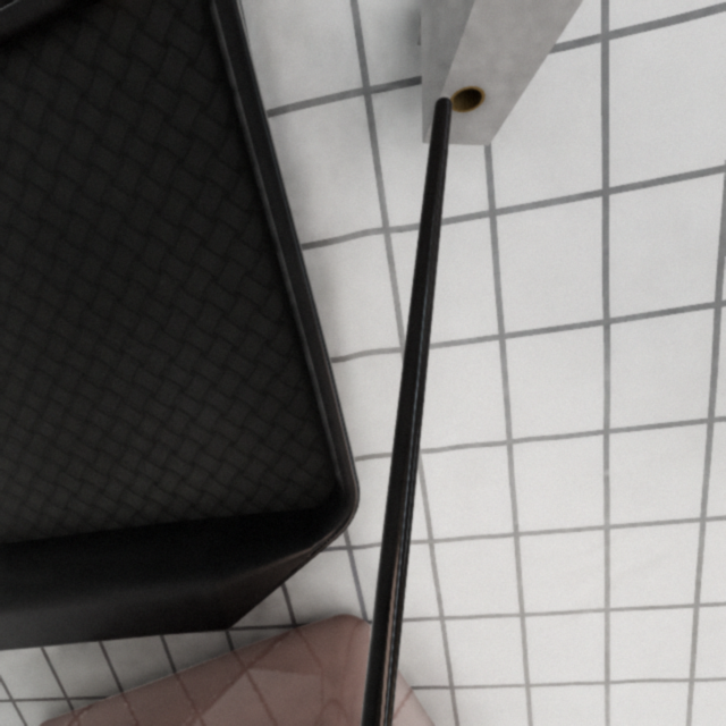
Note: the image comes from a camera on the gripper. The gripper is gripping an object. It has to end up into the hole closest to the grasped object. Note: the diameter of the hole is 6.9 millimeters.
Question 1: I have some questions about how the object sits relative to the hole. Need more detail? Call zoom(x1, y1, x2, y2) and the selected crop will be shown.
zoom(290, 0, 560, 270)
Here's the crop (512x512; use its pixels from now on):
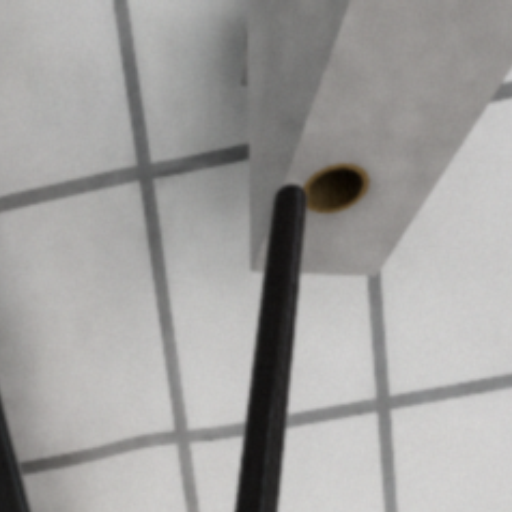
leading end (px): (290, 193)
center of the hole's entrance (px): (334, 189)
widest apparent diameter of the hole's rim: 58 px
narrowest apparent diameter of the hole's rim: 37 px
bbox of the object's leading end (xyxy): [273, 179, 308, 205]
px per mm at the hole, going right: 8.2
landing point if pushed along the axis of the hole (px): (290, 145)
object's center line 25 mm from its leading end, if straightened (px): (294, 400)
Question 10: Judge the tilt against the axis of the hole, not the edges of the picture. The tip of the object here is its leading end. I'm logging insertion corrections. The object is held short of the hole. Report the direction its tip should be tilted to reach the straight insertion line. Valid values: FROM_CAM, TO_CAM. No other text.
TO_CAM
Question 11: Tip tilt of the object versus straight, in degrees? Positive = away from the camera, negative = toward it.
+2°
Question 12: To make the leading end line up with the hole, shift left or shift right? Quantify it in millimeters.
right, 5 mm
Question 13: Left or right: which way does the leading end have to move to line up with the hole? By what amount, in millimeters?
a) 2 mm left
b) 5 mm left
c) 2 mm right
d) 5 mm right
d
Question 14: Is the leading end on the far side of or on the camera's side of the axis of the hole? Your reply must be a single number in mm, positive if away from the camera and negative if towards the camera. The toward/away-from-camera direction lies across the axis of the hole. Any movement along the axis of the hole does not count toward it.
-9
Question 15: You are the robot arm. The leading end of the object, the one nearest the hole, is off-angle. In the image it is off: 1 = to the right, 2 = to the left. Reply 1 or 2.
1
